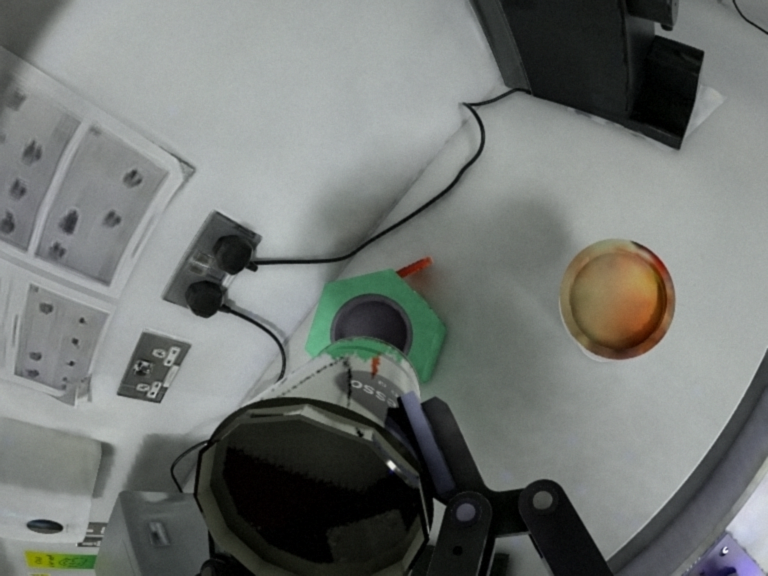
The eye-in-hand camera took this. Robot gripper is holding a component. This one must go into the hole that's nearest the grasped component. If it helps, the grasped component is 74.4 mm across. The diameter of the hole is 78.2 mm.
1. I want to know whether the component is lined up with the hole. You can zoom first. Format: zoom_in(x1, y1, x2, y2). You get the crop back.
zoom_in(140, 206, 510, 576)
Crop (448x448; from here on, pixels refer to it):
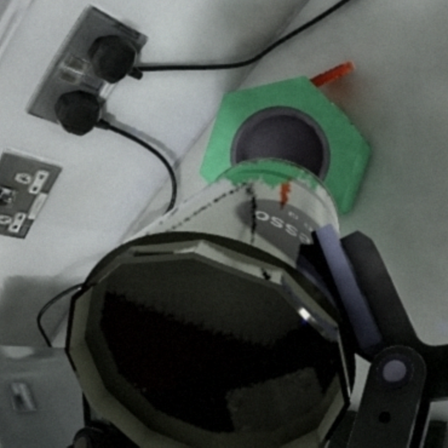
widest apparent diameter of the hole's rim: 89 px
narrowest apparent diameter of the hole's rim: 88 px
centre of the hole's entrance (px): [279, 156]
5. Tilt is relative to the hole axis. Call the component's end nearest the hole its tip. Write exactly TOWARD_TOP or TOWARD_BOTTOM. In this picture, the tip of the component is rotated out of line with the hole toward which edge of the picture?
TOWARD_TOP
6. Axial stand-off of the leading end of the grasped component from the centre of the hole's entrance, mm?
Hard to tell when looking along the axis: about 129 to 166 mm. A side view would help.
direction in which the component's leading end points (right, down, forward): [0.06, 0.01, 1.00]
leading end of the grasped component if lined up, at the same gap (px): [260, 162]
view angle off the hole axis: 4°
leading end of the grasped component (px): [268, 227]
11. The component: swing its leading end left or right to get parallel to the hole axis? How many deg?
2° left
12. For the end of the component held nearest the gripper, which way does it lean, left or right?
left
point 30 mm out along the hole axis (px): [277, 157]
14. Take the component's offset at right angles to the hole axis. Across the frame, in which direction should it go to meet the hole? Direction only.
left
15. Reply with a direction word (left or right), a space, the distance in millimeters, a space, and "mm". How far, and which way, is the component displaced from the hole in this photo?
right 3.8 mm
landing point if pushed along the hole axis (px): [284, 195]
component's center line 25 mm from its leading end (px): [261, 242]
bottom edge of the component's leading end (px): [269, 290]
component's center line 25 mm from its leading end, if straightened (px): [263, 237]
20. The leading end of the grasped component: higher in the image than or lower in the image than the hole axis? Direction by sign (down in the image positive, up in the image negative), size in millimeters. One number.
34.1
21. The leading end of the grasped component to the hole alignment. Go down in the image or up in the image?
up
